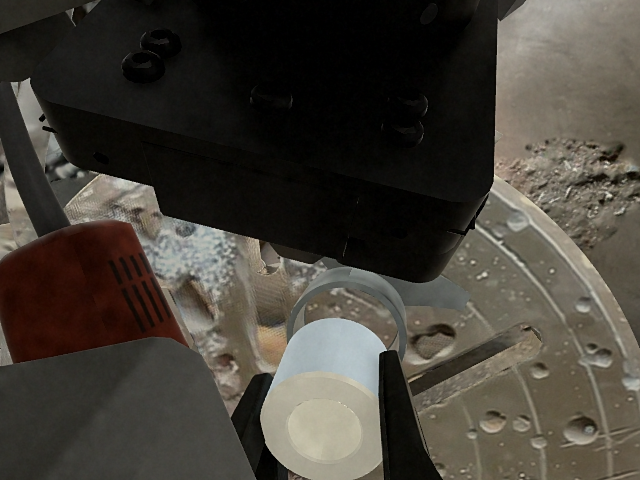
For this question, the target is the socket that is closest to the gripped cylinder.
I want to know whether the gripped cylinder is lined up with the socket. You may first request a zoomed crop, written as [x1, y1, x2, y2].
[200, 230, 420, 450]
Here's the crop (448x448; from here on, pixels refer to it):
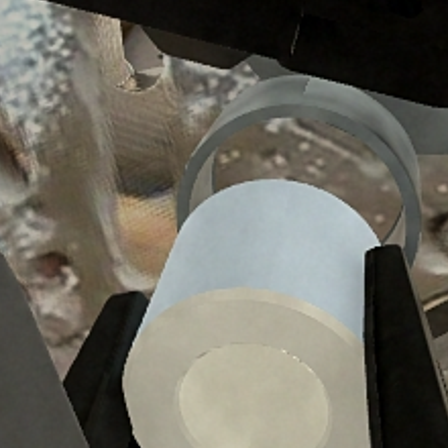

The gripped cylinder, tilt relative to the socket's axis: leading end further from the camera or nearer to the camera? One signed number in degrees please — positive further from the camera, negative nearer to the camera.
-7.1

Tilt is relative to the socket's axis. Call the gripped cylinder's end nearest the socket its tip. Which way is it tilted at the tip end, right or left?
left

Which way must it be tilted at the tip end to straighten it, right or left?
right

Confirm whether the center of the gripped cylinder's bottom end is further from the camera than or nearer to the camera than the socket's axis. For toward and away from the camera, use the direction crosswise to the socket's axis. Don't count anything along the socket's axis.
Further

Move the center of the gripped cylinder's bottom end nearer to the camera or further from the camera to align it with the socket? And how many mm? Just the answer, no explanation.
Nearer, 8 mm
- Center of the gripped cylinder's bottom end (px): [279, 273]
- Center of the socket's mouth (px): [295, 222]
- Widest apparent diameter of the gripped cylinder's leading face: 217 px
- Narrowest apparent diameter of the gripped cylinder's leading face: 187 px
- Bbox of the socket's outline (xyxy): [188, 117, 406, 324]
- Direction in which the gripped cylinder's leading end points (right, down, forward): [0.14, -0.30, 0.94]
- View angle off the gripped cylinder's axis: 32.6°
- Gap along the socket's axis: 4 mm
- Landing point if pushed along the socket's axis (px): [282, 264]
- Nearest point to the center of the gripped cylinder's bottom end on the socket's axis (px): [293, 231]
